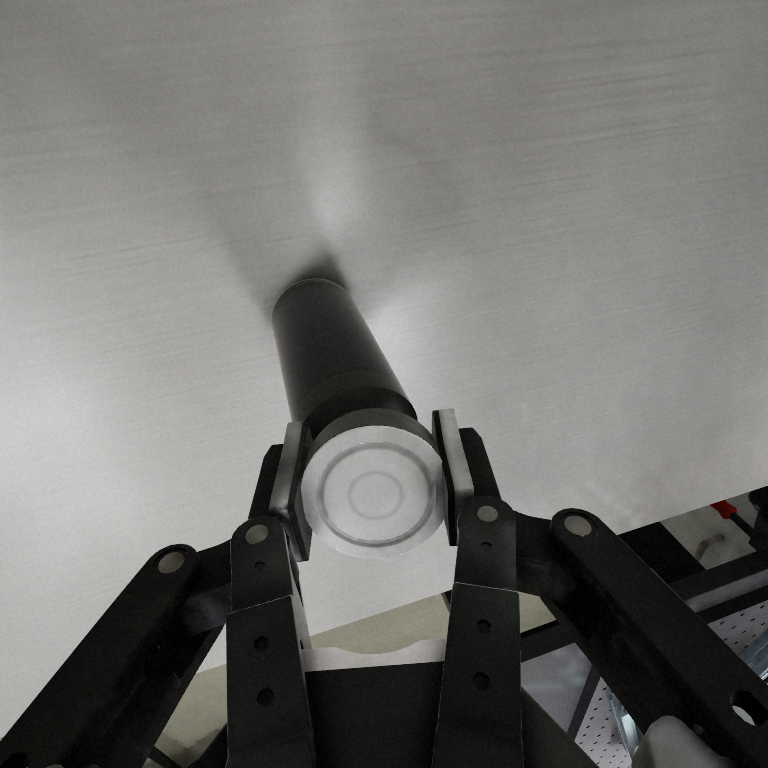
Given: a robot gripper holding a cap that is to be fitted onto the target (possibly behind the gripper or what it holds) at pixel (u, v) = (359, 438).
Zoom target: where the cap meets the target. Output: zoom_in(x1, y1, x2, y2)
zoom_in(230, 310, 490, 570)
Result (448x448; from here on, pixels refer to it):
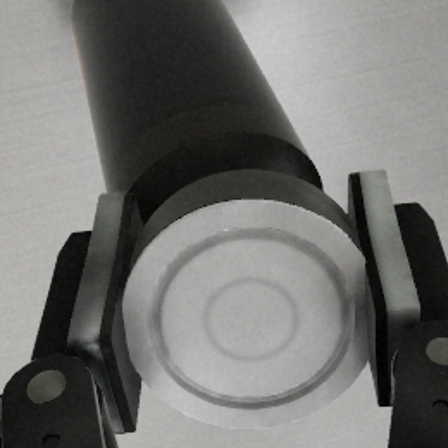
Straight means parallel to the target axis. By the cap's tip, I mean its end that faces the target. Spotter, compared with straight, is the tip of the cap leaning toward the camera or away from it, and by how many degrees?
Away from the camera, 20°
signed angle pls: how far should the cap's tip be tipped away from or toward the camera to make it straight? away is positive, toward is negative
-20°
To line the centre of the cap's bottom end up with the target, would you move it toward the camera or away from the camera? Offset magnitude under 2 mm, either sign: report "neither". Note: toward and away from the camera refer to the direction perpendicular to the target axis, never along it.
neither
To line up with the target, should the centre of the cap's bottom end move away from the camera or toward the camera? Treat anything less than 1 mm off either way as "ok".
away
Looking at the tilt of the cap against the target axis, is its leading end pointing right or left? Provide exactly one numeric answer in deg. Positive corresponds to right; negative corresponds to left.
9
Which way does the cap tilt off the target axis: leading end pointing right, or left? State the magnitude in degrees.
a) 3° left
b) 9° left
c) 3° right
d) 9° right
d
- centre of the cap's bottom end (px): [249, 280]
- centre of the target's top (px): [223, 220]
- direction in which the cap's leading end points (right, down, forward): [-0.03, -0.31, 0.95]
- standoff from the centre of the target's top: 18.0 mm
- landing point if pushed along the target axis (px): [224, 214]
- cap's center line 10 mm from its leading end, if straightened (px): [266, 323]
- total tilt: 22°
